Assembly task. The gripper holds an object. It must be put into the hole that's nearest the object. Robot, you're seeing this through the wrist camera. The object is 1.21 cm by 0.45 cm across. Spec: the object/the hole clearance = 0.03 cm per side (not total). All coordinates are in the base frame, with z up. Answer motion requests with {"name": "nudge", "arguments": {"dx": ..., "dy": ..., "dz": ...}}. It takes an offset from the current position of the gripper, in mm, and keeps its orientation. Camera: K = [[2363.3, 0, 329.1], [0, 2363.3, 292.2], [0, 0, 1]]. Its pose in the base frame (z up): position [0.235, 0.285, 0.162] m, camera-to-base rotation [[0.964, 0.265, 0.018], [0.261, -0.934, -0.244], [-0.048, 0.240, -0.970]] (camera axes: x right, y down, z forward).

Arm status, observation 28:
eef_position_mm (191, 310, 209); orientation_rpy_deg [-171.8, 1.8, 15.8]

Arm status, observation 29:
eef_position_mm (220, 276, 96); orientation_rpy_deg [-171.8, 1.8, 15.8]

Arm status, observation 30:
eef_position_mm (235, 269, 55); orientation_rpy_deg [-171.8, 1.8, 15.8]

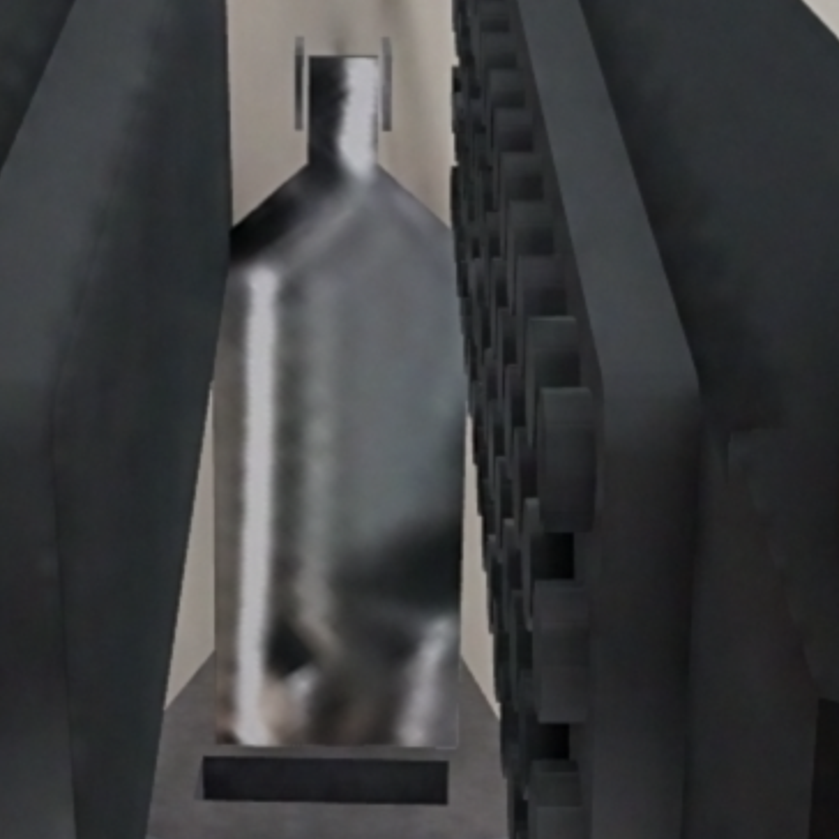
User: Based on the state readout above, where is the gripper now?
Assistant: (235, 269, 55)

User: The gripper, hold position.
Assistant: {"name": "nudge", "arguments": {"dx": 0, "dy": 0, "dz": 0}}

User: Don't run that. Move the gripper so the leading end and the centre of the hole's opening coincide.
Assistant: {"name": "nudge", "arguments": {"dx": 0, "dy": -3, "dz": 0}}
